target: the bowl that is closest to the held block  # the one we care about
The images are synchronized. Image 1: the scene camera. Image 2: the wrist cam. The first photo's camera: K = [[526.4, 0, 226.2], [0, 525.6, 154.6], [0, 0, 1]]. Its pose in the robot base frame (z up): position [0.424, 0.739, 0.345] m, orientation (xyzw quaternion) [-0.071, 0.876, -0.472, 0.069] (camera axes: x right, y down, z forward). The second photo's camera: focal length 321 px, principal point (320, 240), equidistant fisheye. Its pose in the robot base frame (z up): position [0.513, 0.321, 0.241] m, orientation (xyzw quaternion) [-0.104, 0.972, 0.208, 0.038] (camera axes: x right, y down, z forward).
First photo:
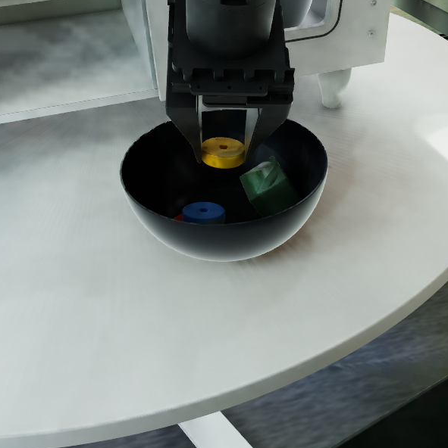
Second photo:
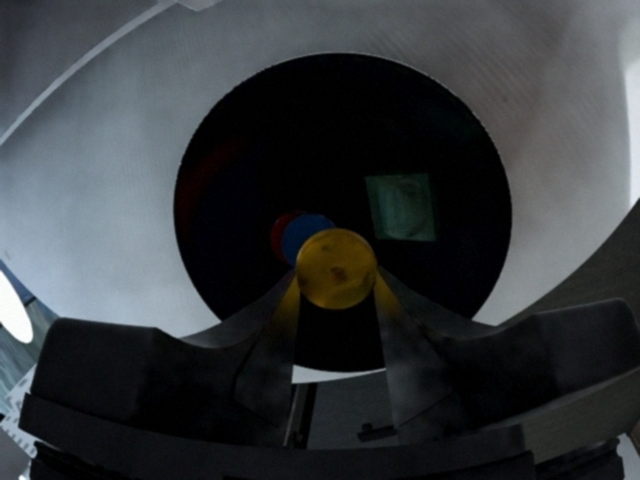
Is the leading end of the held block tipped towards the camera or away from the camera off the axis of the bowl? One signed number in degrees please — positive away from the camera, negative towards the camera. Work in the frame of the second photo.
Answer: 5
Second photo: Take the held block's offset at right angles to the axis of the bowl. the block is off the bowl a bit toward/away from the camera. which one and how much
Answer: away, 8.3 mm
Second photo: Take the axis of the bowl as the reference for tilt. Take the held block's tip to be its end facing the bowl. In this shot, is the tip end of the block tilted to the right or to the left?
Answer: It's tilted to the left.
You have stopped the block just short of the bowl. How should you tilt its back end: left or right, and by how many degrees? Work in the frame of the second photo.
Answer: Left, 6°
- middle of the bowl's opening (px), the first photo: (223, 157)
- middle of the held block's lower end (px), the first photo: (222, 158)
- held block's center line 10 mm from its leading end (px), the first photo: (223, 147)
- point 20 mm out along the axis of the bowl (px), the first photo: (221, 137)
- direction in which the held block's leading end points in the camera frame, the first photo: [-0.07, 0.88, 0.48]
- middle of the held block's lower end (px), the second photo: (335, 265)
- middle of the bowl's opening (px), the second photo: (337, 244)
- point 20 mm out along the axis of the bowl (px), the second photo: (334, 264)
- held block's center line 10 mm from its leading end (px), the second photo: (336, 274)
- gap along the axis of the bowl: 5.3 mm
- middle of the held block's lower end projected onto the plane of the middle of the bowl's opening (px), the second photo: (336, 260)
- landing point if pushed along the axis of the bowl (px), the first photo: (222, 163)
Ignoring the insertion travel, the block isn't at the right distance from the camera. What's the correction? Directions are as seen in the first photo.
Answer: Move it farther from the camera.
